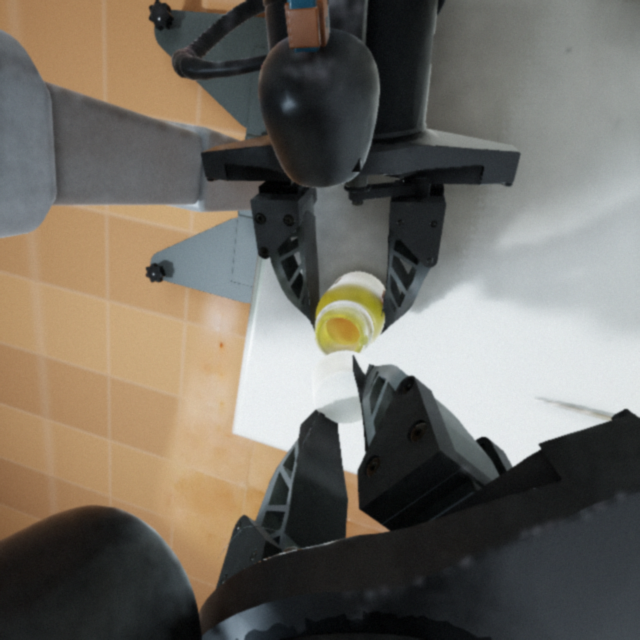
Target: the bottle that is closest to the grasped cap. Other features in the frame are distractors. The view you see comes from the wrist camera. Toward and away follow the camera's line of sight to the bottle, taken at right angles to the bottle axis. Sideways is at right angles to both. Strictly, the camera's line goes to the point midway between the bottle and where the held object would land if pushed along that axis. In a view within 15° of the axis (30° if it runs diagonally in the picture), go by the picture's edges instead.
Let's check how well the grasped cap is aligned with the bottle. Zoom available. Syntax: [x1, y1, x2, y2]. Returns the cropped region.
[260, 280, 420, 440]
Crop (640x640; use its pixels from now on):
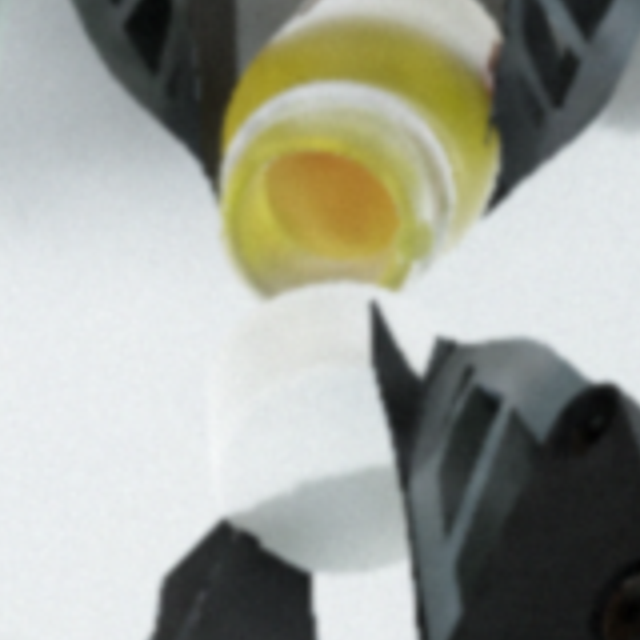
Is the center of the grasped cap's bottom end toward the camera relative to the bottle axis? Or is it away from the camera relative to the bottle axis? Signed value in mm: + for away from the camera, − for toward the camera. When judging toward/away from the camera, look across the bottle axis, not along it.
14
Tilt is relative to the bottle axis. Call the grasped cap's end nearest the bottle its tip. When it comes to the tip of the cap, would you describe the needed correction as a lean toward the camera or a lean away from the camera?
Away
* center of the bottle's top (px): (323, 234)
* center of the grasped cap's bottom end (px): (334, 388)
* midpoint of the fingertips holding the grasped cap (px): (347, 400)
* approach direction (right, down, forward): [0.22, -0.29, 0.93]
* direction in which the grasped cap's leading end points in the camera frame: [-0.04, -0.47, 0.88]
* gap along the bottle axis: 11 mm
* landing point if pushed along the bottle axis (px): (347, 352)
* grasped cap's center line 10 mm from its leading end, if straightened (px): (320, 425)
